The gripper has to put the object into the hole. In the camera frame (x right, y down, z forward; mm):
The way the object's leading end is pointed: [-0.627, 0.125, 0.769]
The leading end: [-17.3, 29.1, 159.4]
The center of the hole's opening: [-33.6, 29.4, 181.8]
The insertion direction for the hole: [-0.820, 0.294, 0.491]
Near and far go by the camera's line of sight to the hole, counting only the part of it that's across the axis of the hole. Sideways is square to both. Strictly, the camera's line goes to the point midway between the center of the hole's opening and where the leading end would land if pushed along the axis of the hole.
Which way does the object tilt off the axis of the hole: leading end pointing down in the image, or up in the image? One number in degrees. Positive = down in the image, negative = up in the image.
-8

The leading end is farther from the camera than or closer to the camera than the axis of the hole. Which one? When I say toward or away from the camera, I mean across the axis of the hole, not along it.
Closer

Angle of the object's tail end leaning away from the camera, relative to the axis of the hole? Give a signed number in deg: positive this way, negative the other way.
-20

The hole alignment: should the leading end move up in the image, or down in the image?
Up
